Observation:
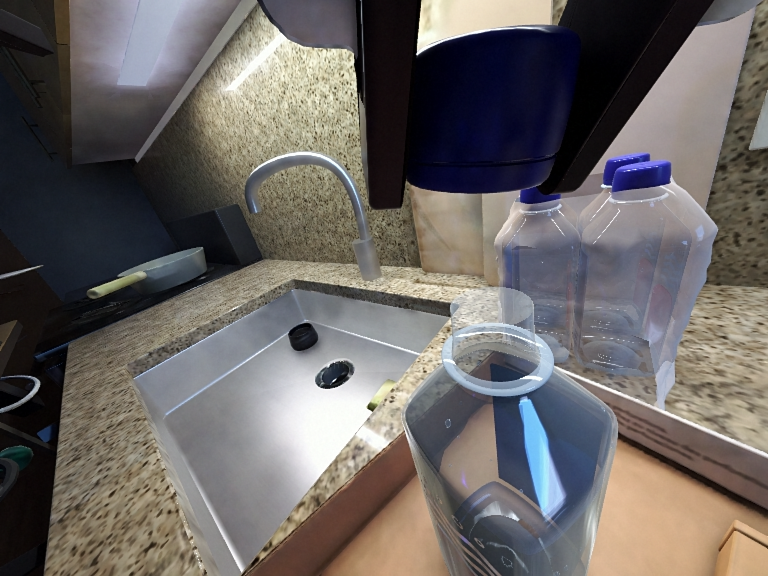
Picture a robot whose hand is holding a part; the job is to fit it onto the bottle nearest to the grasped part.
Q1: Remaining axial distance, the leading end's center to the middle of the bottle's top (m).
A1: 0.0363 m
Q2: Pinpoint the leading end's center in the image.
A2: [471, 177]
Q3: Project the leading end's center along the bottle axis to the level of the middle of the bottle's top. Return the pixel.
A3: [482, 312]
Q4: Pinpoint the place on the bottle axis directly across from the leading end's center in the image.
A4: [480, 174]
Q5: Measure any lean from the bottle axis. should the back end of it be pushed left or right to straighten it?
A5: left
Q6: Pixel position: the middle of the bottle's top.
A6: [489, 304]
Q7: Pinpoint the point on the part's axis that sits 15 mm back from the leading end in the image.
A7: [481, 95]
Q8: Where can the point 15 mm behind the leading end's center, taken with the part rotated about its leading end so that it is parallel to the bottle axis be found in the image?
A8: [465, 99]
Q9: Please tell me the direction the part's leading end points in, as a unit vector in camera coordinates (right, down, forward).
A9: [0.06, 0.84, 0.55]
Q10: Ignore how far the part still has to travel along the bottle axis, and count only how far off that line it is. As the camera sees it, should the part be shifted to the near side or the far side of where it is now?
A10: the far side
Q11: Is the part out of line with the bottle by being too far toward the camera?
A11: Yes
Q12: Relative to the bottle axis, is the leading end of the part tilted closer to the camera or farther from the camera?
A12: Farther
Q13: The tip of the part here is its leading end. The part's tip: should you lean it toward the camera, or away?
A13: toward
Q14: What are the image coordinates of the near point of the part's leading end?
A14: [470, 194]
